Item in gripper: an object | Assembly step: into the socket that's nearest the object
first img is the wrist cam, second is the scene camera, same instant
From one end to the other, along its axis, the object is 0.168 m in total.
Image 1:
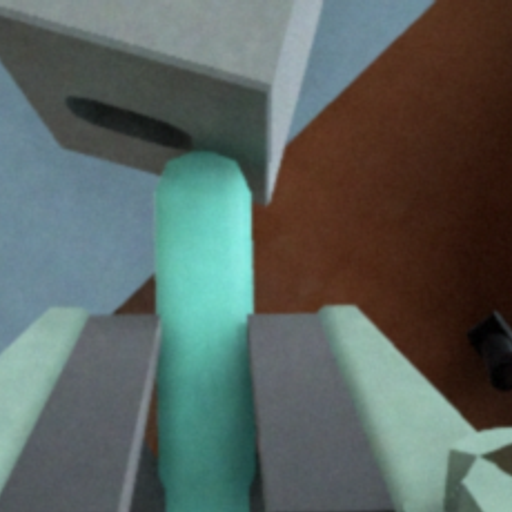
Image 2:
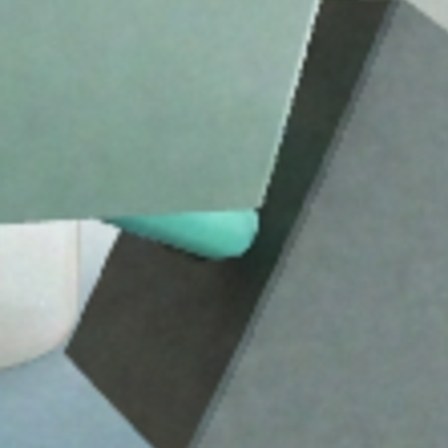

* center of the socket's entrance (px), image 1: [130, 124]
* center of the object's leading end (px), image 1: [202, 154]
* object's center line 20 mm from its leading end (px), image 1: [204, 344]
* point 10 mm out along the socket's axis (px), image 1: [107, 217]
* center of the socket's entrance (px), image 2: [194, 205]
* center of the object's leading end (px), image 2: [229, 223]
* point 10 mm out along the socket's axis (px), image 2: [100, 161]
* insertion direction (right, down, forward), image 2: [0.86, 0.32, 0.40]
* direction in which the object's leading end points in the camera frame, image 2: [0.76, 0.19, 0.62]
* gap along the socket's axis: 1 mm
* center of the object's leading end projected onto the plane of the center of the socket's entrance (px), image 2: [238, 228]
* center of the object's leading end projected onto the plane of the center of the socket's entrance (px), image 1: [204, 145]
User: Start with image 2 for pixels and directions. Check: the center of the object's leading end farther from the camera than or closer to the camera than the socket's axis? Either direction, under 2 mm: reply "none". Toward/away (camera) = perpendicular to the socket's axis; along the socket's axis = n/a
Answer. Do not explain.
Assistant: closer
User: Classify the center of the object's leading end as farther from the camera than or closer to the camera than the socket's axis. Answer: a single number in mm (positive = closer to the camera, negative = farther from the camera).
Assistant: 8
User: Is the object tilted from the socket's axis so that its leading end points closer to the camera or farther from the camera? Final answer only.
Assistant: farther
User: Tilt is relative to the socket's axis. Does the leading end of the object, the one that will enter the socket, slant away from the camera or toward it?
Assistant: away
